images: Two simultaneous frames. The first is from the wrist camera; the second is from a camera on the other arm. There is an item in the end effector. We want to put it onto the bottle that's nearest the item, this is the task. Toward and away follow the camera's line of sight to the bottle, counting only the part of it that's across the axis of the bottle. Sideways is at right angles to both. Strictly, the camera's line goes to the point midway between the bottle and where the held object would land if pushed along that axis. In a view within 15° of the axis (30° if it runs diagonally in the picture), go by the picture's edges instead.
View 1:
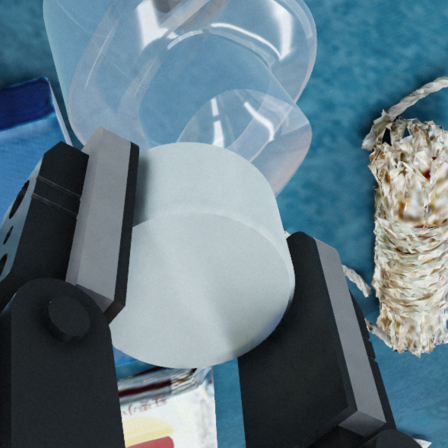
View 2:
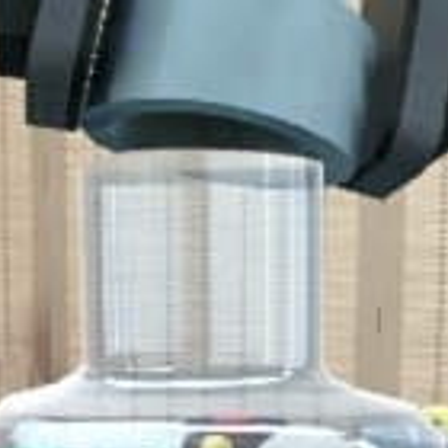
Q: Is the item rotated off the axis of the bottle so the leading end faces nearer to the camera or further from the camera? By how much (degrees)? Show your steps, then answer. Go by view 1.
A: Leading end at (183, 225)
10 mm back along its center line: (185, 261)
If it were straight, that would be at (199, 262)
The difference has a component of 5.4 px nearer to the camera
At about 4.3 px/mm, that's 5.4 / 4.3 = 1.3 mm
Its rear end leans asin(1.3 / 10) = 7° that way, so its leading end points further from the camera
Answer: Further, 7°

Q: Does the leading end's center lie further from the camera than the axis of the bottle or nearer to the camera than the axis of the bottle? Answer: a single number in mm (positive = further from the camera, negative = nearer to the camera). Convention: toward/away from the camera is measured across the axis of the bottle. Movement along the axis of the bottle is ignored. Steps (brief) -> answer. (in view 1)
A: View 1: leading end at (183, 225), bottle at (238, 158)
View 2: leading end at (216, 148), bottle at (196, 168)
Let g be the gap along the axis, d the offset away from view 1's camera, and s the offset to the right in view 1
s ≈ -14.2 mm
In view 1 it looks 5.3 mm out along the axis: 0.63 g + 0.77 d + 0.07 s = 5.3
In view 2 it looks 2.6 mm out along the axis: 0.99 g - 0.07 d + 0.14 s = 2.6
Solving: g = 4.9 mm, d = 4.1 mm
Answer: 4.1

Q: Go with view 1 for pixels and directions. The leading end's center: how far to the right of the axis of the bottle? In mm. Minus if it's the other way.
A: -14.2
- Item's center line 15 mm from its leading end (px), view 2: (239, 43)
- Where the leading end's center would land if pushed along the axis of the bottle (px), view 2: (216, 185)
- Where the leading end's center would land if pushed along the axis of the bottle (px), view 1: (176, 208)
